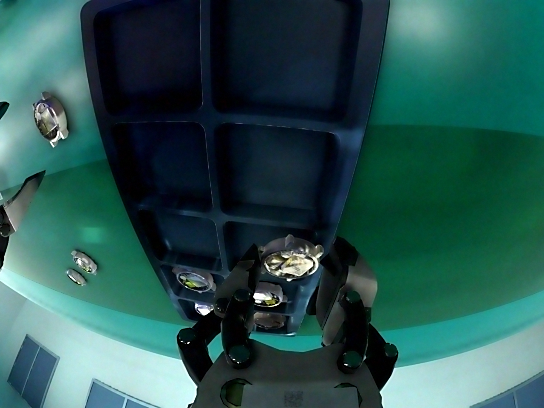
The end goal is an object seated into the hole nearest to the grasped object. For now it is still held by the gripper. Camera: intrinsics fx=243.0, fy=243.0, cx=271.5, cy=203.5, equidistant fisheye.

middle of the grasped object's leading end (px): (290, 252)
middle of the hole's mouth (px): (268, 255)
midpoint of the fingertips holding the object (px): (290, 256)
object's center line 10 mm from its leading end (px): (289, 265)
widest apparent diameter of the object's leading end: 55 px
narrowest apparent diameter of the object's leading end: 31 px
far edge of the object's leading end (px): (287, 267)
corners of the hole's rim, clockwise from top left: (222, 220), (318, 230), (304, 282), (229, 273)
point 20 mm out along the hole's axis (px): (264, 278)
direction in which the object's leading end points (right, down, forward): [0.08, -0.70, 0.71]
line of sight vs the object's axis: 56 deg
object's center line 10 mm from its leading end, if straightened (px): (289, 265)
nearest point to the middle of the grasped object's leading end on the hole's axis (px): (266, 266)
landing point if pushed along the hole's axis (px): (291, 241)

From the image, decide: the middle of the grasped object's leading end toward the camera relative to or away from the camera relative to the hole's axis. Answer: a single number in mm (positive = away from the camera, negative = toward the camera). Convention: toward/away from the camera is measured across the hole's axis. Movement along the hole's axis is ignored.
-17.8

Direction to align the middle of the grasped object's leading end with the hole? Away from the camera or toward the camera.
away

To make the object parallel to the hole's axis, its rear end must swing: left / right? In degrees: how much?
1 deg left

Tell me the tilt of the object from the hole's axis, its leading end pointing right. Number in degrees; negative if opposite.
-1

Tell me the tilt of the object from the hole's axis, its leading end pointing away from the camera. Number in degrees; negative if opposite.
-5
